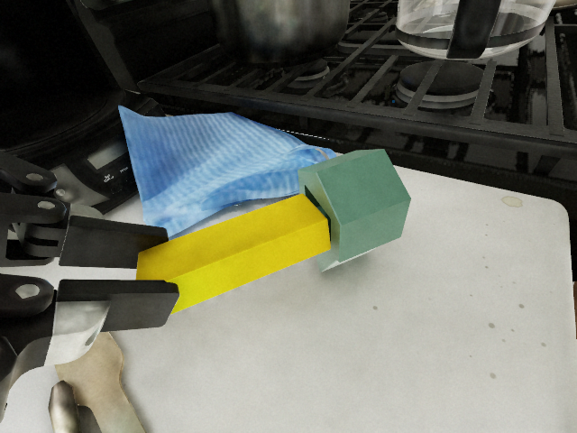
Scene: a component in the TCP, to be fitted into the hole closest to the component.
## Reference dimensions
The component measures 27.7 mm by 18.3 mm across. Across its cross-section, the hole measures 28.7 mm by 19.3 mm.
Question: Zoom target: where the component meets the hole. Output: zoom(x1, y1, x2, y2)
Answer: zoom(130, 133, 430, 433)
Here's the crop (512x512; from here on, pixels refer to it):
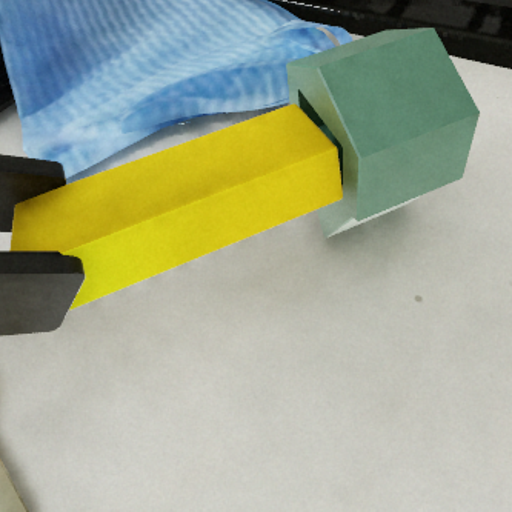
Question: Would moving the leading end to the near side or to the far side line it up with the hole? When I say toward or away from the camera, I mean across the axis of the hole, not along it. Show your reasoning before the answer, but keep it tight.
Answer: Leading end at (319, 148), hole at (319, 139)
Gap along the axis ≈ 2.3 mm
Pushed straight in, it lands at (326, 145)
Its miss has a component of 3.7 px to the near side
Scale that way ≈ 1.02 px/mm
Offset = 3.7 / 1.02 = 3.6 mm
So: Far side
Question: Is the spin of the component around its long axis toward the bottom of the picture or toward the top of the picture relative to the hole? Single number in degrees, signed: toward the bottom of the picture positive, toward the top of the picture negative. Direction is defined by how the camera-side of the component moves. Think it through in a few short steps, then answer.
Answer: Across its leading end, its midline runs from (315, 122) to (322, 172)
Matched to the hole, that would run from (317, 125) to (320, 169)
So it's rolled about 11° toward the top of the picture
So: -11
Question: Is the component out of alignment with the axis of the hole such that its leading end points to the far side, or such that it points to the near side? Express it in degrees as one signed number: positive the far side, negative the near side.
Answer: 0
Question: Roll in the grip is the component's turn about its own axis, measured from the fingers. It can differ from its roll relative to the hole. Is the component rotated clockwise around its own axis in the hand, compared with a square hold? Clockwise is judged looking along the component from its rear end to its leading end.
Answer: No
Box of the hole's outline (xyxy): [297, 87, 342, 193]
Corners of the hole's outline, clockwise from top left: (297, 87), (342, 147), (342, 193), (301, 132)
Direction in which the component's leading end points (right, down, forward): [0.92, -0.34, 0.20]
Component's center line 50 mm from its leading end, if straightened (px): (151, 211)
